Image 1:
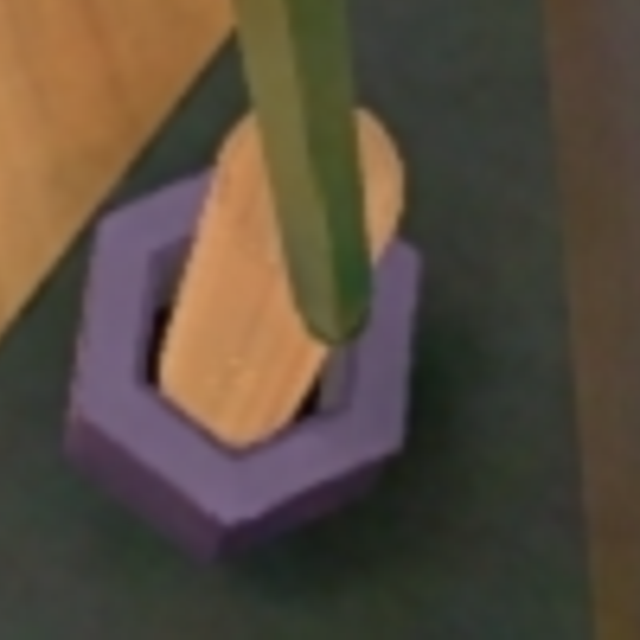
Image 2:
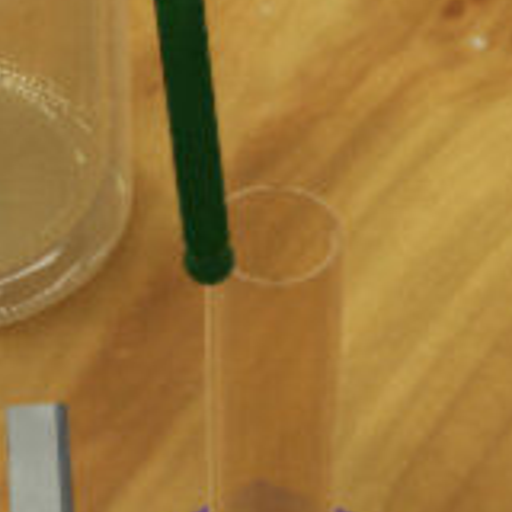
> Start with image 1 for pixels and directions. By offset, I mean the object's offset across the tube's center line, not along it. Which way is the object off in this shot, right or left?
It's off to the right.

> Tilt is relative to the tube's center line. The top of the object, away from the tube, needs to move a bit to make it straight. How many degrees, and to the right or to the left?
7° to the right

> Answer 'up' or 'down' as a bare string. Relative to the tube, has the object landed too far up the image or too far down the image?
down

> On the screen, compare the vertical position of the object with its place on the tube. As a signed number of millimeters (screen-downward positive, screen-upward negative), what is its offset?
+9 mm

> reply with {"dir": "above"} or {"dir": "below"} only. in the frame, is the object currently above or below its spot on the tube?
{"dir": "below"}
